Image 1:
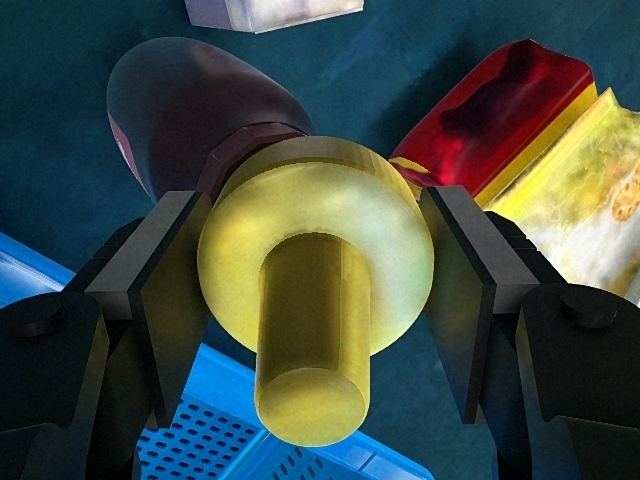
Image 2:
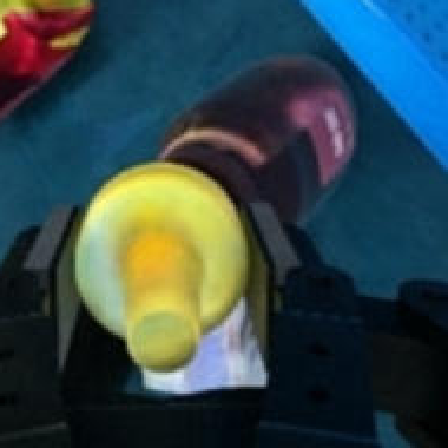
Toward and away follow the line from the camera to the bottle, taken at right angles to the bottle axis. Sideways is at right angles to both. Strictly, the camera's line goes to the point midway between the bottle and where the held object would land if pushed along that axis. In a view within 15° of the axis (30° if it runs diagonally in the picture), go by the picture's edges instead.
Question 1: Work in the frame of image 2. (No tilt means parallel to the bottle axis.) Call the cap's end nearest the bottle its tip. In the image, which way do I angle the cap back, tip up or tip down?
Tip down
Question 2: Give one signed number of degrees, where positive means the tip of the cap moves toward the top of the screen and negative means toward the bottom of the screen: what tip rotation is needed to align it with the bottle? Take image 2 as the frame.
-18
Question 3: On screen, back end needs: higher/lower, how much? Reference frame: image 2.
Higher, 18°
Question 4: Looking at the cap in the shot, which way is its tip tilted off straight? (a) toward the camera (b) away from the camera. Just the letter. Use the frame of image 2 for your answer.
b
